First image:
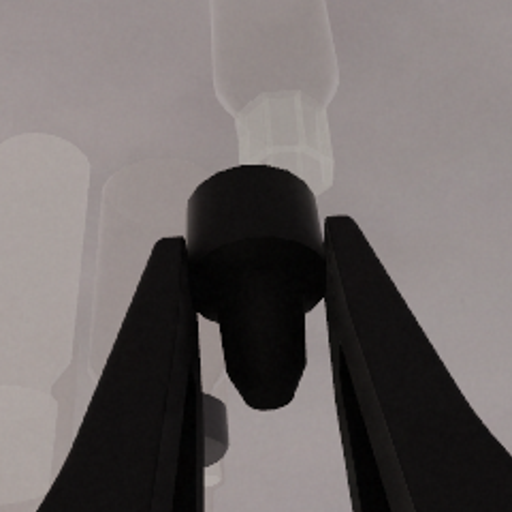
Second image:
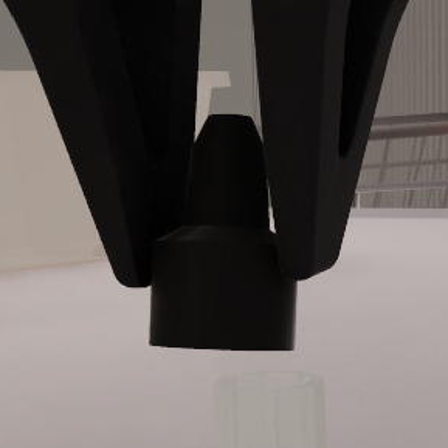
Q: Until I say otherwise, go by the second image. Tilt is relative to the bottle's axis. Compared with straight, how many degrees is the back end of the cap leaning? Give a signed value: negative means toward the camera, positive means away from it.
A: +8°
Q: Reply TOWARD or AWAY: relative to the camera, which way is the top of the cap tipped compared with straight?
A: AWAY
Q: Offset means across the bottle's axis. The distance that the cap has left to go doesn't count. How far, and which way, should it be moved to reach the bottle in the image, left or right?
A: 6 mm right
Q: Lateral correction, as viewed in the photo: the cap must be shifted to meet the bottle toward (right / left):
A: Right
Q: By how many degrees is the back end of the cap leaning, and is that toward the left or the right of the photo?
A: 3°, toward the right.
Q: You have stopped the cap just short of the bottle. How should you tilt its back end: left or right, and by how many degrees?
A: Left, 3°
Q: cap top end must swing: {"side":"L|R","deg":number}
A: {"side":"L","deg":3}
